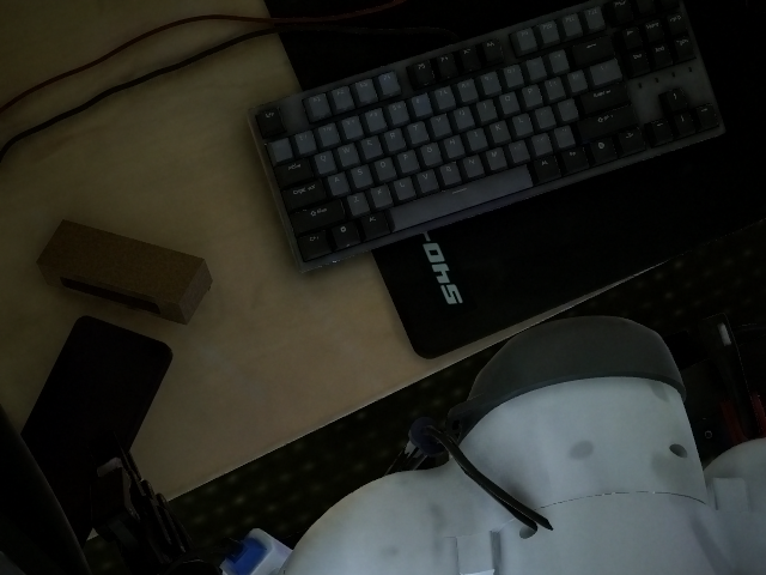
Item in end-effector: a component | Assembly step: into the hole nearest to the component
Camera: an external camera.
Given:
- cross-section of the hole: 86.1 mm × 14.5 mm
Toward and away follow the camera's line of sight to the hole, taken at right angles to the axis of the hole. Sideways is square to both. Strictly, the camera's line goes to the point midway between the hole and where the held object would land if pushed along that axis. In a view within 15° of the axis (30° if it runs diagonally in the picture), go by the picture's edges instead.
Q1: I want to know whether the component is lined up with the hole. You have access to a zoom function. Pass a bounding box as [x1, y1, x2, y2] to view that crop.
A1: [0, 180, 370, 550]
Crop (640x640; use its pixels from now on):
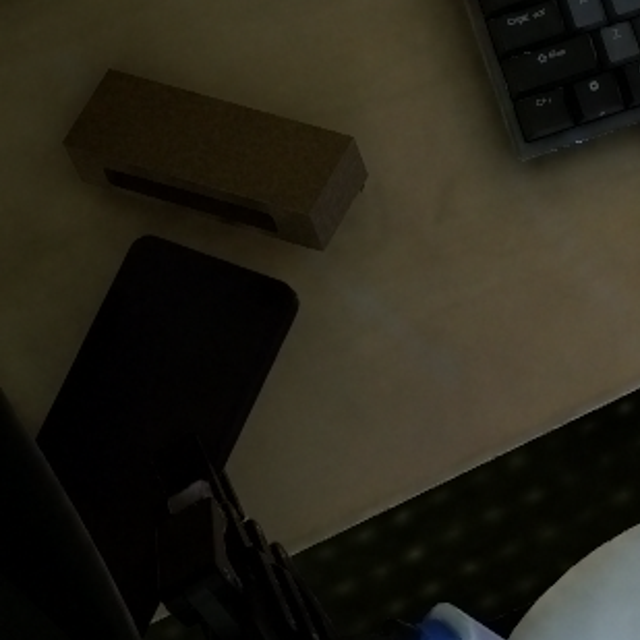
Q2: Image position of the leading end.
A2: [221, 260]
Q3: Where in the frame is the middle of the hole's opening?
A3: [189, 199]
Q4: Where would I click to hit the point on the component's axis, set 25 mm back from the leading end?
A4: [196, 312]
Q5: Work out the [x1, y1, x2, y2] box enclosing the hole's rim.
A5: [103, 170, 277, 230]
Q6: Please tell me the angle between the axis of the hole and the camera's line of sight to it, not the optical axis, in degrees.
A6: 65 deg
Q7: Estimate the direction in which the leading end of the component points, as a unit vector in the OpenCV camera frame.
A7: [0.40, -0.89, 0.23]
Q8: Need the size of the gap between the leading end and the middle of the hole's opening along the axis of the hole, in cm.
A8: 1.8 cm
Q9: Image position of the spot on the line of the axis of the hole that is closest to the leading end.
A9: [170, 231]
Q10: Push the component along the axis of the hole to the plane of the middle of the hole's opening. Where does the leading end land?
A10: [240, 227]
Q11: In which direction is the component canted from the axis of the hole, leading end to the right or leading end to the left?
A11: left
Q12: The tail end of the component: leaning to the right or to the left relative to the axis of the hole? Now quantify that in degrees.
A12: right, 5 deg
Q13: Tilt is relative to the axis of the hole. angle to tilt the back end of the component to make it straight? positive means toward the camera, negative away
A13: +15°
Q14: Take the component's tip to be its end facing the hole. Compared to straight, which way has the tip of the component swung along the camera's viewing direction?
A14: Toward the camera
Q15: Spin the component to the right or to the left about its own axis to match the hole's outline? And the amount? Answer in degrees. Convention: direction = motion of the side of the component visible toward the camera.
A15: right, 1 deg
